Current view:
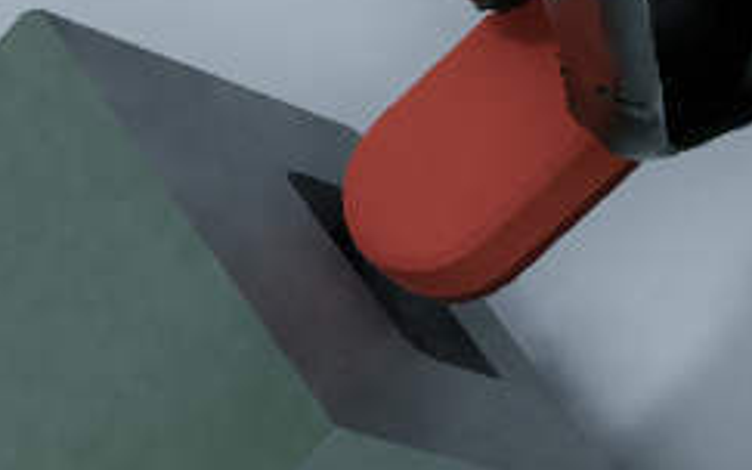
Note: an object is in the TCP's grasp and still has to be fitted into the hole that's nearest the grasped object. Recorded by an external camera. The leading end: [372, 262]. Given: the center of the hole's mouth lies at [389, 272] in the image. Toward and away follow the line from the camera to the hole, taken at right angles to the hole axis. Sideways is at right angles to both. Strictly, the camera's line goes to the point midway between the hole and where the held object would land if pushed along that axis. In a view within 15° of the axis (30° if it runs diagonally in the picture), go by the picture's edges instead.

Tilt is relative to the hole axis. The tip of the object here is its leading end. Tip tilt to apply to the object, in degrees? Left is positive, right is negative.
-3°
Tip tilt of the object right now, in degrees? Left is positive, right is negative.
+3°
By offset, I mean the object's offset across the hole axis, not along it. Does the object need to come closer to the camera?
No.
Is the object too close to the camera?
Yes.
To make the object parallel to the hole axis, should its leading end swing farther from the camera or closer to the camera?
Farther
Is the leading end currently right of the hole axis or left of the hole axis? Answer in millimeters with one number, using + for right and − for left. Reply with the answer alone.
-0.9
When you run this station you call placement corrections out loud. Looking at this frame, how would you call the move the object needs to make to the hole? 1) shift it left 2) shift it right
2
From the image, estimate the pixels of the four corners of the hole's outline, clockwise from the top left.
[276, 163], [365, 196], [503, 381], [415, 353]
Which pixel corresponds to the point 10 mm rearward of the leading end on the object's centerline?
[530, 114]
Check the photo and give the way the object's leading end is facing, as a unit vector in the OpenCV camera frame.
[-0.71, 0.68, 0.20]
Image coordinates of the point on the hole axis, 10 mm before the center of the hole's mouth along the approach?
[531, 122]
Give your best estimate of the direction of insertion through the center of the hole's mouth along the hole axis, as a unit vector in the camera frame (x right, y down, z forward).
[-0.62, 0.69, 0.37]
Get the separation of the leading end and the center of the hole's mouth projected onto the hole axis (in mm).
0.7 mm
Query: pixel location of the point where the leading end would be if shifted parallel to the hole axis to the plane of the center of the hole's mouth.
[361, 273]
